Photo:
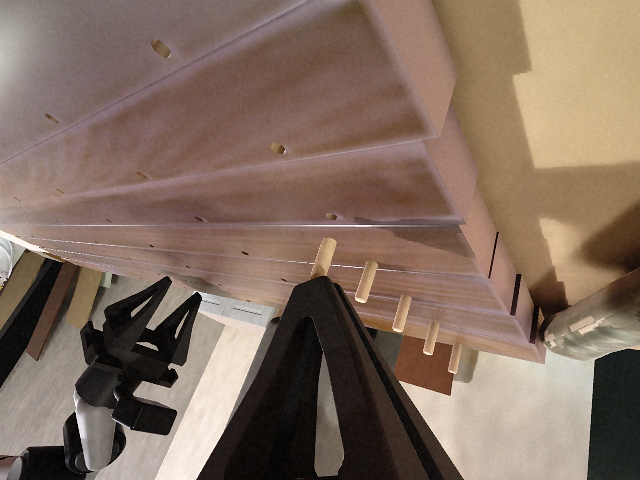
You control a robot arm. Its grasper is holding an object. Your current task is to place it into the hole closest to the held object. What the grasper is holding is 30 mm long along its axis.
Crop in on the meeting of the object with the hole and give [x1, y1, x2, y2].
[280, 180, 380, 280]
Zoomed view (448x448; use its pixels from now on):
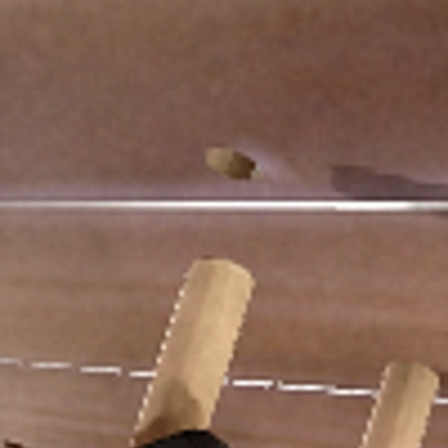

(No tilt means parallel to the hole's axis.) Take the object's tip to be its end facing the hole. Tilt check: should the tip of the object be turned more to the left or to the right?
right

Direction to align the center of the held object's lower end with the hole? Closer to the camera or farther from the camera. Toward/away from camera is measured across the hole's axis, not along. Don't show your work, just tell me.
farther

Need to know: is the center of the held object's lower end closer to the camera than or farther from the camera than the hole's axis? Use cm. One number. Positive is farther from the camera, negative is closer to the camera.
-0.2

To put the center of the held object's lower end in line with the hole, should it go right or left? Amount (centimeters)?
left, 0.3 cm

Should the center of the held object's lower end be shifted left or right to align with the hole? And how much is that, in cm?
left, 0.3 cm
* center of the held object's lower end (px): (224, 268)
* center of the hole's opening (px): (233, 164)
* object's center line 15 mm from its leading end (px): (170, 431)
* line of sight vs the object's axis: 71°
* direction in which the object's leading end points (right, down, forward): [0.31, -0.90, 0.32]
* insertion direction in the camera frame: [0.34, -0.87, 0.37]
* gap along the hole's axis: 1.0 cm
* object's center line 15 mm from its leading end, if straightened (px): (164, 426)
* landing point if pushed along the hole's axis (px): (263, 164)
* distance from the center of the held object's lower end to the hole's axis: 0.3 cm
